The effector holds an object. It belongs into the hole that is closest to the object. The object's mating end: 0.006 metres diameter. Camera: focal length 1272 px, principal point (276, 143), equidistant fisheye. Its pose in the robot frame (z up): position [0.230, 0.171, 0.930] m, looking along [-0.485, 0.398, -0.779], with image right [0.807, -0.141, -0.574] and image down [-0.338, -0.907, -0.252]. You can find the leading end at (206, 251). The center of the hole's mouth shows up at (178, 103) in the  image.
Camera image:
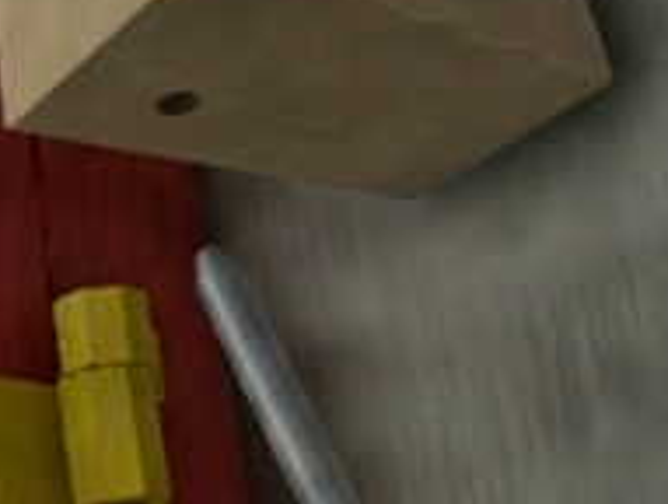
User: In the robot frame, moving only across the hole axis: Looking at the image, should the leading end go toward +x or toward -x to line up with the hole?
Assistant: -x
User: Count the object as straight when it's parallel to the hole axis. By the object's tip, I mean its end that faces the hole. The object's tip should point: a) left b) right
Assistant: b
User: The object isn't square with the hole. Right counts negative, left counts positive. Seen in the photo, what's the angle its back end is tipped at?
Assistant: -14°
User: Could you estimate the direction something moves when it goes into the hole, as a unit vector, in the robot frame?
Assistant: [-0.06, 1.00, 0.00]
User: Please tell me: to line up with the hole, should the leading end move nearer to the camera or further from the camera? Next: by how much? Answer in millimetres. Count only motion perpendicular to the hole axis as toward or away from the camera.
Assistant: 4.4 mm further
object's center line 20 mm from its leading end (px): (274, 393)
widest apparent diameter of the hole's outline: 50 px
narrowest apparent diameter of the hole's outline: 23 px
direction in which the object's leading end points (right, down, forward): [-0.42, -0.81, 0.41]
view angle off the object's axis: 68°
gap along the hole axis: 23.3 mm
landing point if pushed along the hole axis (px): (177, 88)
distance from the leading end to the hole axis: 4.4 mm
